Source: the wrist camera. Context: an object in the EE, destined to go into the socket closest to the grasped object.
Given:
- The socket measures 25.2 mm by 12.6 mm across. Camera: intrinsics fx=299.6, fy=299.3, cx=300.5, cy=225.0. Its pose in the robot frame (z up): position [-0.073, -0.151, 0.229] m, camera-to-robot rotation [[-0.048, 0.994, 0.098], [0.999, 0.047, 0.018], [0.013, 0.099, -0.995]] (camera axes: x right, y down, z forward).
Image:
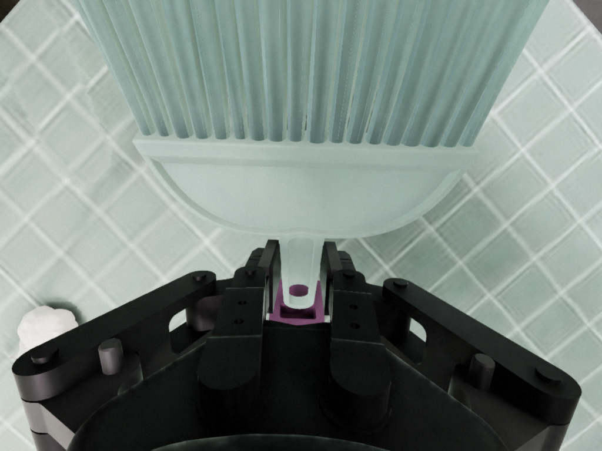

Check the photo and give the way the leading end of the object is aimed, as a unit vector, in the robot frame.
[0.73, 0.01, -0.69]
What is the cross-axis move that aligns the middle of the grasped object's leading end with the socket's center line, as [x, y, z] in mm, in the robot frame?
[2.0, 0.1, 3.2]
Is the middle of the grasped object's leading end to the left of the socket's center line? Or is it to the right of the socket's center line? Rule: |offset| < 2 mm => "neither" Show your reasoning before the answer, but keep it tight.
Leading end at (297, 304), socket at (297, 310)
Gap along the axis ≈ 2.4 mm
Pushed straight in, it lands at (297, 306)
Its miss has a component of 0.3 px to the left
Scale that way ≈ 1.43 px/mm
Offset = 0.3 / 1.43 = 0.2 mm
=> neither
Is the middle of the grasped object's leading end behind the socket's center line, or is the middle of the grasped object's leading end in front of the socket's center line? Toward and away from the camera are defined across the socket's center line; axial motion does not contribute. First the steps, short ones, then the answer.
Leading end at (297, 304), socket at (297, 310)
Gap along the axis ≈ 2.4 mm
Pushed straight in, it lands at (297, 306)
Its miss has a component of 4.4 px away from the viewer
Scale that way ≈ 1.18 px/mm
Offset = 4.4 / 1.18 = 3.7 mm
=> Behind
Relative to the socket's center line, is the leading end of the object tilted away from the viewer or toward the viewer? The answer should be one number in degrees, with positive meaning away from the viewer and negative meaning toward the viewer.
12
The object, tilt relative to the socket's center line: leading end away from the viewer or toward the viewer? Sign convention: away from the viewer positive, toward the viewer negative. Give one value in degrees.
12
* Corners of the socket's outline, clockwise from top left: (280, 302), (315, 304), (316, 319), (279, 317)
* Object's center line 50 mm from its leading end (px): (300, 264)
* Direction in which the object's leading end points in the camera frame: [-0.03, 0.65, 0.76]
